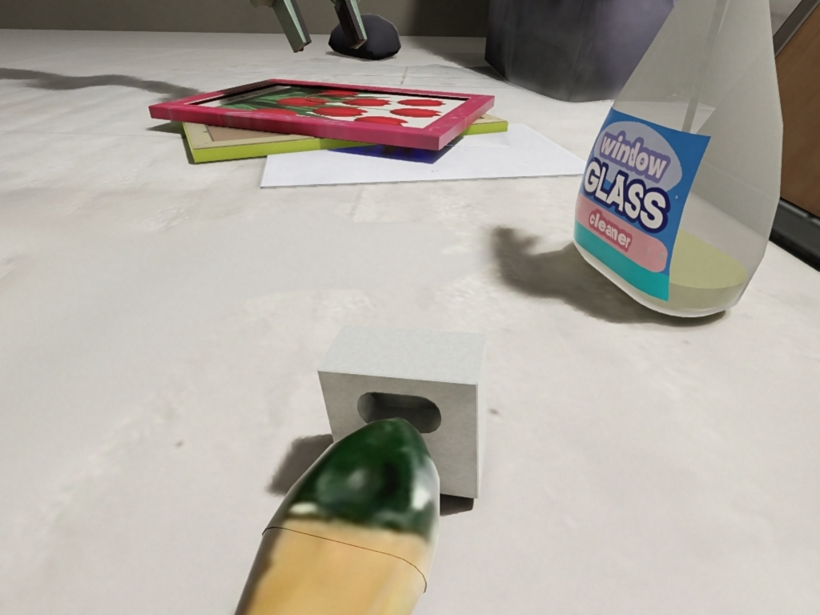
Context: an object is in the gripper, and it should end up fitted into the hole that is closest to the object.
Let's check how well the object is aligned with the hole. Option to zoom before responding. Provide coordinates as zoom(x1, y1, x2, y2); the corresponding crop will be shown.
zoom(250, 305, 560, 615)
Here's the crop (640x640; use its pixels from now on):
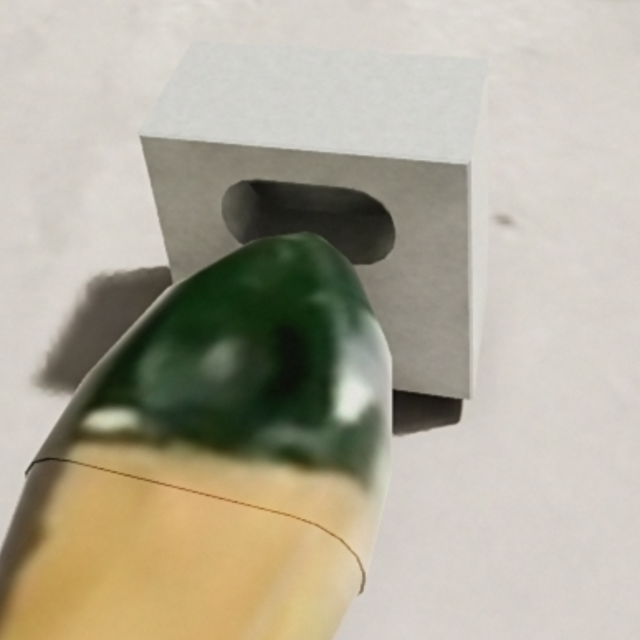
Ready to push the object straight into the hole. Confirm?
No. Swing the object's rear end 4° to the right, pivoting on its leading end. Move the object 2 mm to the left and 4 mm further from the camera. Then guide it straight in.
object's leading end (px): x=311, y=243
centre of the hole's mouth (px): x=307, y=223
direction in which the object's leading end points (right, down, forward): [0.29, -0.51, 0.81]
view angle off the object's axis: 49°
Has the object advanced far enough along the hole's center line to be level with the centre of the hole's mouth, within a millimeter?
no
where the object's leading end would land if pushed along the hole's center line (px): x=324, y=205
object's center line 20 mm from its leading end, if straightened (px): x=271, y=364
